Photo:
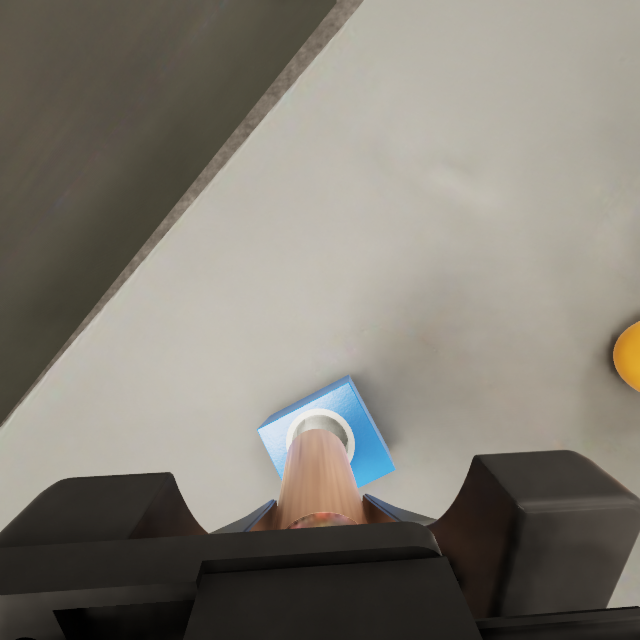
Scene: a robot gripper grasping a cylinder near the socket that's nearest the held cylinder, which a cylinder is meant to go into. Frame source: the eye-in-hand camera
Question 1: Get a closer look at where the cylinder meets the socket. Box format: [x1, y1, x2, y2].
[230, 370, 420, 560]
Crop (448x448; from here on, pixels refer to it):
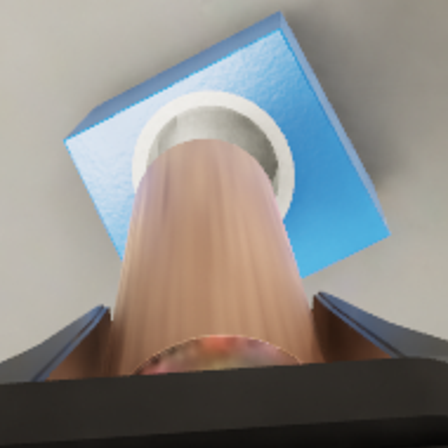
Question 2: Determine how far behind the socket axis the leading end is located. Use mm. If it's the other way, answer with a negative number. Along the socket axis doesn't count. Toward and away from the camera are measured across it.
4
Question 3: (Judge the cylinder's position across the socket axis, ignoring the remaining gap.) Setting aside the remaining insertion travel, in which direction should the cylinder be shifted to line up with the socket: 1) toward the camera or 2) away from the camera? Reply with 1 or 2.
1
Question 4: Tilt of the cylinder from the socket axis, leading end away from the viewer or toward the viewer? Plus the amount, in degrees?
away, 2.0°
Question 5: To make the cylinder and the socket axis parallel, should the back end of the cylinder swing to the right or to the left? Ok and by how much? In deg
left, 7.8°
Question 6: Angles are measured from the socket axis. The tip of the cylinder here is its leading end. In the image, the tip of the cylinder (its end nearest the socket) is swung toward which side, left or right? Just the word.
left
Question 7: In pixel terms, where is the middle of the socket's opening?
[212, 173]
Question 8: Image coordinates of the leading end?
[204, 210]
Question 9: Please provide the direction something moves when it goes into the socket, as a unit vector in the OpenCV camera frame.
[0.10, 0.05, 0.99]
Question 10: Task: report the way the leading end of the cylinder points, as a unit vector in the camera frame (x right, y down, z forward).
[-0.04, 0.05, 1.00]
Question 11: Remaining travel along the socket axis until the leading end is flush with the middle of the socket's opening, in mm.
18 mm
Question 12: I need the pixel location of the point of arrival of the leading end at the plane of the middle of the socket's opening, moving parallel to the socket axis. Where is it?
[210, 185]
